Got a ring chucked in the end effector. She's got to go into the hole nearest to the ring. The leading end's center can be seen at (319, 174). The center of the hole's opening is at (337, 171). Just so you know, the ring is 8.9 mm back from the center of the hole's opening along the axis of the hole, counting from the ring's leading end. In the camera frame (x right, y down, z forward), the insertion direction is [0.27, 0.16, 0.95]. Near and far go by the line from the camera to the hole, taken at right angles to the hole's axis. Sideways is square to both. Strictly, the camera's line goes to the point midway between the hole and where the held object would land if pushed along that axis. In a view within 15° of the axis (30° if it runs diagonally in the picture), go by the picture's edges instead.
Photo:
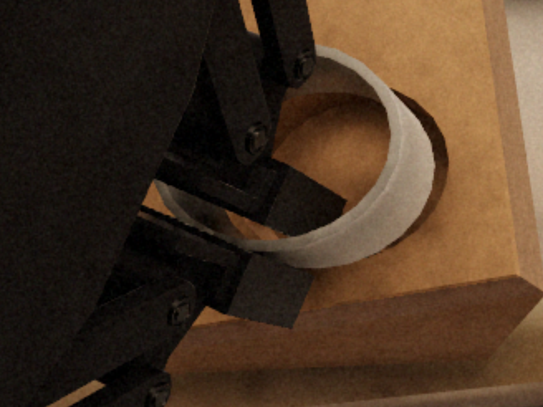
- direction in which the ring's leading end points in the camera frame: [0.24, 0.16, 0.96]
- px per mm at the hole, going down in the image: 6.5
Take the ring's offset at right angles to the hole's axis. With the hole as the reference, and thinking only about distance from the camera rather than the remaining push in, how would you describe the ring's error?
Closer to the camera than the target
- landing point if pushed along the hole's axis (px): (341, 187)
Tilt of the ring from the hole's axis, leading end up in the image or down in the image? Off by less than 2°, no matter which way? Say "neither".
neither
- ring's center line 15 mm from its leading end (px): (280, 150)
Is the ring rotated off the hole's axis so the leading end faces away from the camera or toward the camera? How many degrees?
away, 1.4°
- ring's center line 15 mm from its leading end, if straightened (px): (277, 150)
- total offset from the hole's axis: 3 mm
